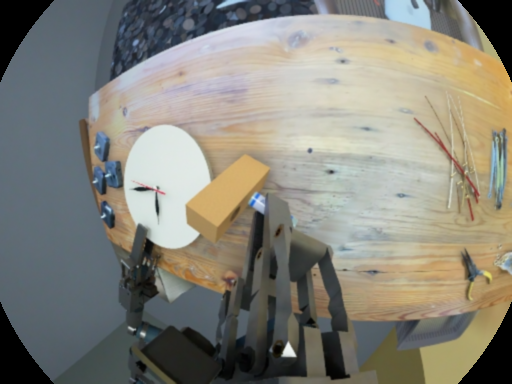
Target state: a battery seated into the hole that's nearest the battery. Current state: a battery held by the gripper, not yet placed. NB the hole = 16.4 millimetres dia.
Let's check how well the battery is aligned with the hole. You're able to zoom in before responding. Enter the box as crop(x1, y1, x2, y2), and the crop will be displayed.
crop(180, 130, 280, 230)
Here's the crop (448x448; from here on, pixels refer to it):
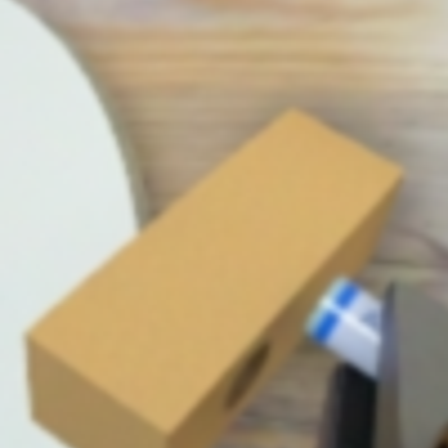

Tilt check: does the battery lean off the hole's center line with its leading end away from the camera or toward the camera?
Toward

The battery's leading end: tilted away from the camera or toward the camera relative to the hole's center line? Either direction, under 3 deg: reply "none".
Toward

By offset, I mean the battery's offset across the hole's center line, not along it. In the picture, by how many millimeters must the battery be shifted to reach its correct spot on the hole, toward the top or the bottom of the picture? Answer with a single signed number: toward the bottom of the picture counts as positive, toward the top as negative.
+22 mm

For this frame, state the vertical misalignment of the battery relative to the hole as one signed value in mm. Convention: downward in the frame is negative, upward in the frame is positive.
+22 mm

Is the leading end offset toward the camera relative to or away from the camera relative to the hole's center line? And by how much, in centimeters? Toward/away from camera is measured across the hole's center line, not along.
Can't tell exactly from this view: probably between 1.3 cm toward and 0.6 cm away. I'd look again from closer, or from another side.
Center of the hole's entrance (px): x=247, y=376
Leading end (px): x=321, y=303
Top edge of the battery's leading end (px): x=340, y=275
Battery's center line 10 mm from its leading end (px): x=361, y=329
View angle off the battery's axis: 86 deg
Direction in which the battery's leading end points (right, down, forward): [-0.83, -0.55, 0.08]
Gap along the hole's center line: 0.7 cm
